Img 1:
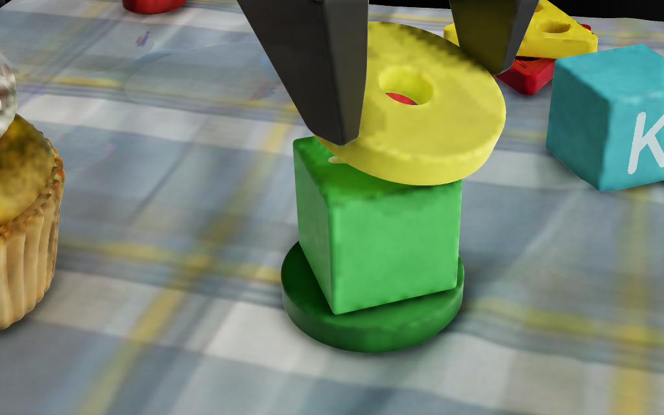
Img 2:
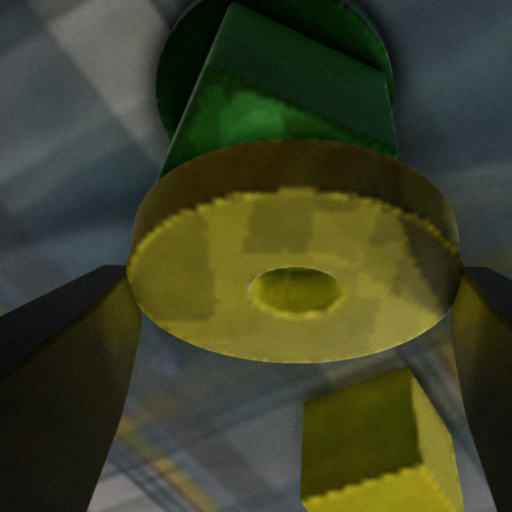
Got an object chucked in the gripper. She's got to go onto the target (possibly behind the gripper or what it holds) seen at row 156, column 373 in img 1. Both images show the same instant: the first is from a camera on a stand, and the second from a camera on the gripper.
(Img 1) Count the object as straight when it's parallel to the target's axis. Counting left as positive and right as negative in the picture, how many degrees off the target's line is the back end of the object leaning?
-15°

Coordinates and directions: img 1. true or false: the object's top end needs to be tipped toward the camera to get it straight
false

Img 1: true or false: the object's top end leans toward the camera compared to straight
true

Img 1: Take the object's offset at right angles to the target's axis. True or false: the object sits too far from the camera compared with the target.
True

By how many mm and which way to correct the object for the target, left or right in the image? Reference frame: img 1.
5.0 mm left

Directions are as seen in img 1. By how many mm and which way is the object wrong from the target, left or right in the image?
5.0 mm right

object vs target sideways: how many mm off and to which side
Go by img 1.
5.0 mm, right
